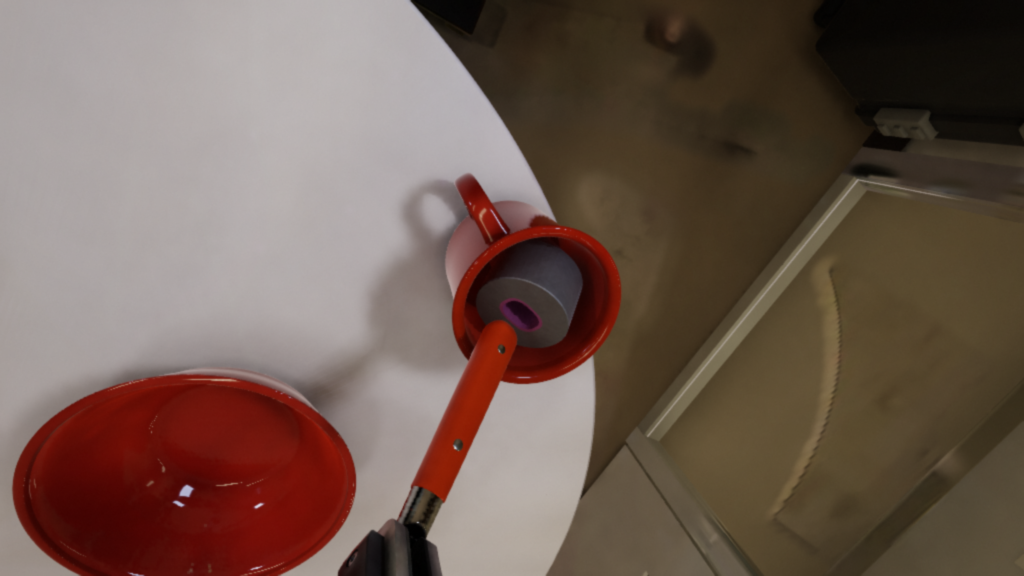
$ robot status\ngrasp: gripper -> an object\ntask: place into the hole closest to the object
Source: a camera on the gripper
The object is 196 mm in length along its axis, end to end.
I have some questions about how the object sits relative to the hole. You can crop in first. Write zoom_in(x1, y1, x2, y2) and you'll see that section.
zoom_in(420, 240, 630, 450)
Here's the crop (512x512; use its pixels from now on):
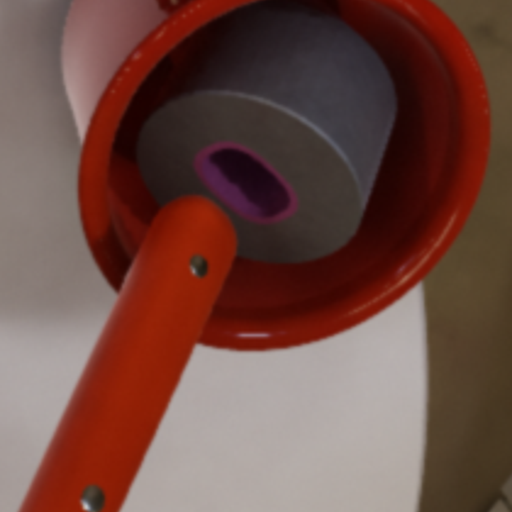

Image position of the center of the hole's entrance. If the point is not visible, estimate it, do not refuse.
(245, 184)

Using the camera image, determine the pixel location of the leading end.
(208, 207)

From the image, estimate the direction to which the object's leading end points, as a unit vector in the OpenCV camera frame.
[0.32, -0.67, 0.67]

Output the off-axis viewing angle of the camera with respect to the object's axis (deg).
53

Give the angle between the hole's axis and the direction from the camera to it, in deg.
50

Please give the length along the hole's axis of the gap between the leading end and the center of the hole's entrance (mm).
14.6

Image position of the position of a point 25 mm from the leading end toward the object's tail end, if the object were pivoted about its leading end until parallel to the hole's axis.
(164, 300)

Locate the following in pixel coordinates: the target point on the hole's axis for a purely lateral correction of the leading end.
(223, 232)

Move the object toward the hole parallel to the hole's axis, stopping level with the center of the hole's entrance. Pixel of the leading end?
(231, 159)

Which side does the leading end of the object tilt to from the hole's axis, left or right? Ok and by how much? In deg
0°

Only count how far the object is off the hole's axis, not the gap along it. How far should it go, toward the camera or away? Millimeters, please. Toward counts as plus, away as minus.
-5.6 mm

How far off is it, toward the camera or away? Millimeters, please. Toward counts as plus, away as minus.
+5.6 mm

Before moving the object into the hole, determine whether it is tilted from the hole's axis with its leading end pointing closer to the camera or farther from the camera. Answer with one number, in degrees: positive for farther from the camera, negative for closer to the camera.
-1

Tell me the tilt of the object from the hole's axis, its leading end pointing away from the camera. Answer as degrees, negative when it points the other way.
-1
